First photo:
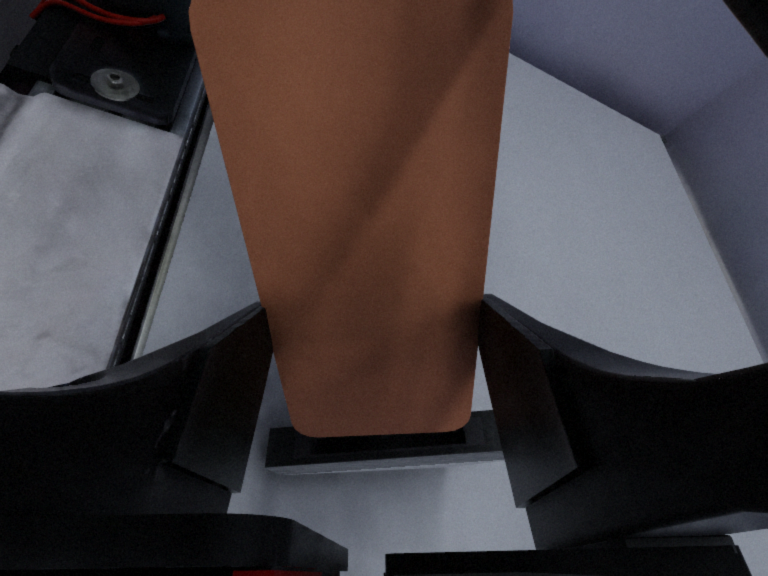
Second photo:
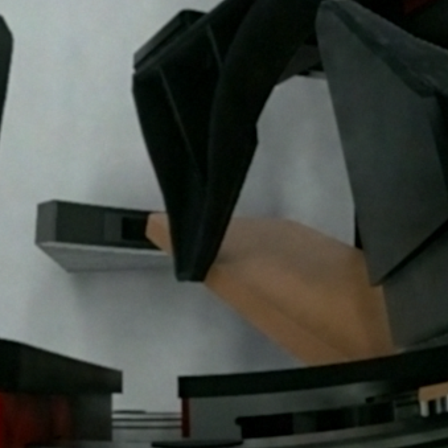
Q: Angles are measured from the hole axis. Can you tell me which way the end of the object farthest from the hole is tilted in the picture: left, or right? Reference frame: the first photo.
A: Right
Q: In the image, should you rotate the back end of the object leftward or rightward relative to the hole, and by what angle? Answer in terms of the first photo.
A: Leftward, 6°
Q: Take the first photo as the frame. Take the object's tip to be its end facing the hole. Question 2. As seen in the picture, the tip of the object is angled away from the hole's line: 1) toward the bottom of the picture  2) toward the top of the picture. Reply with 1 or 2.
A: 1
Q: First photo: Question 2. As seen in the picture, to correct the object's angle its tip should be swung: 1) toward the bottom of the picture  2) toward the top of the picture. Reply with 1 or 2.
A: 2
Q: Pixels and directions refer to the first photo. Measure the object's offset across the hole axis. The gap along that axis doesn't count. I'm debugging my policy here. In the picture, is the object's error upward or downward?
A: Downward
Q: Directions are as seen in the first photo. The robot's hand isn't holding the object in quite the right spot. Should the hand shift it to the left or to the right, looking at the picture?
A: It should shift it to the left.
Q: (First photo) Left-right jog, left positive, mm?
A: 2.2 mm
